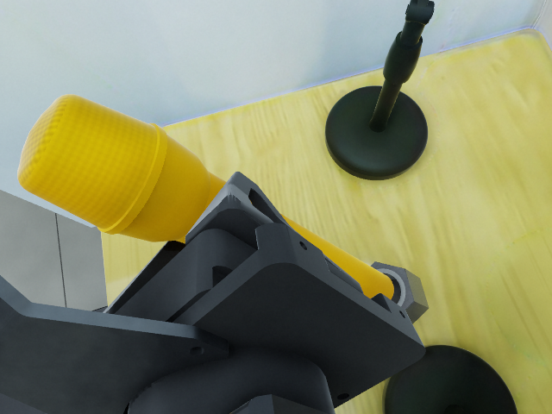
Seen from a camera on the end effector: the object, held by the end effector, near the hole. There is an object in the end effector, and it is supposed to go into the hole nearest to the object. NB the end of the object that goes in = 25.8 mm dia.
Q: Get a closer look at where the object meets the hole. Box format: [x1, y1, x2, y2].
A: [330, 230, 430, 330]
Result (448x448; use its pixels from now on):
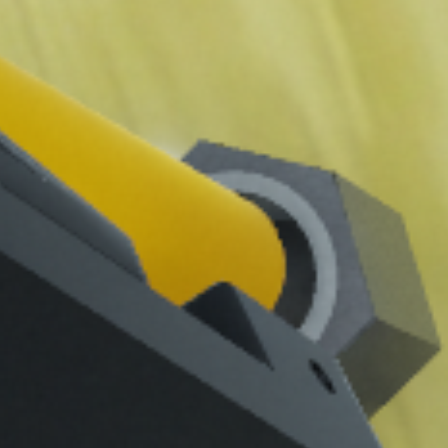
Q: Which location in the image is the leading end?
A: (223, 270)
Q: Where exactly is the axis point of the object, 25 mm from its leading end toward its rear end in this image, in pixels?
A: (146, 235)
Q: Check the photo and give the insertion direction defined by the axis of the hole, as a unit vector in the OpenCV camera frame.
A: [0.60, 0.34, 0.73]
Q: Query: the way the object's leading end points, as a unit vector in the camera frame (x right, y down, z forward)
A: [0.68, 0.37, 0.64]
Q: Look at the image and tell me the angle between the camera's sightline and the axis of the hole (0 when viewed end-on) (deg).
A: 23 degrees
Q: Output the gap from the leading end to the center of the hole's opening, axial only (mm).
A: 4 mm
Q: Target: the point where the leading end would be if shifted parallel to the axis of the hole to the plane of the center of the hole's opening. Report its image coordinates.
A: (230, 273)
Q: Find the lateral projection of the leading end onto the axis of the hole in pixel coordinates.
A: (224, 271)
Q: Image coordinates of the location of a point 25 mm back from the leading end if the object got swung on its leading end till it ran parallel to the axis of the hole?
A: (162, 243)
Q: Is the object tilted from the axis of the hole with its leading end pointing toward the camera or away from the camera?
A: toward
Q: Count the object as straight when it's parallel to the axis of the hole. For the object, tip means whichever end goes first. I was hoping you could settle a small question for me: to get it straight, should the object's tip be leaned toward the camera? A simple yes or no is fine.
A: No
